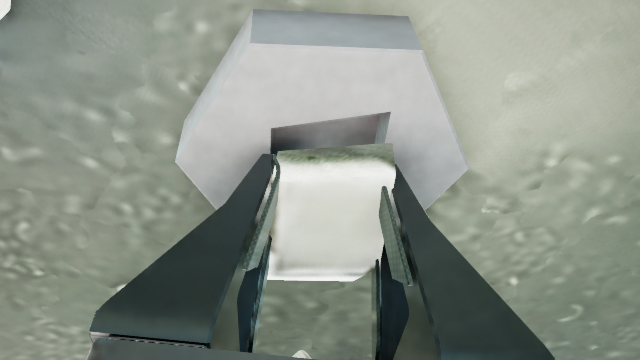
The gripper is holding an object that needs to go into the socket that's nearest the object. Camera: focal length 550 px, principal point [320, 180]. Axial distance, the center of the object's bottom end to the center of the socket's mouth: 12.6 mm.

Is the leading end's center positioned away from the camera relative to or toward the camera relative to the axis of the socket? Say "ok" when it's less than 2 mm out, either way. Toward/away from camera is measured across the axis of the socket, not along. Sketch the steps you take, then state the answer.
Leading end at [329, 192], socket at [326, 165]
Gap along the axis ≈ 12.6 mm
Pushed straight in, it lands at [326, 166]
Its miss has a component of 0.7 px away from the camera
Scale that way ≈ 2.4 px/mm
Offset = 0.7 / 2.4 = 0.3 mm
Answer: ok
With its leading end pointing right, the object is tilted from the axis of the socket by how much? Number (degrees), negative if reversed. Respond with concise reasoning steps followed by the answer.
Leading end at [329, 192]
20 mm back along its center line: [326, 235]
If it were straight, that would be at [334, 239]
The difference has a component of 7.5 px left
At about 3.59 px/mm, that's 7.5 / 3.59 = 2.1 mm
Its back end leans asin(2.1 / 20) = 6° that way, so its leading end points right
Answer: +6
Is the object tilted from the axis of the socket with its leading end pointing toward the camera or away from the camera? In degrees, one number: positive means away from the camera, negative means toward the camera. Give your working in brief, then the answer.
If it were straight, the object would be seen about 42° from end-on
It's seen about 37° from end-on
Its back end leans 42 - 37 = 5° toward the camera, so its leading end points away from the camera
Answer: +5
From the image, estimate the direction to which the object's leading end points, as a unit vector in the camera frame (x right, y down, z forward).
[0.06, -0.58, 0.81]
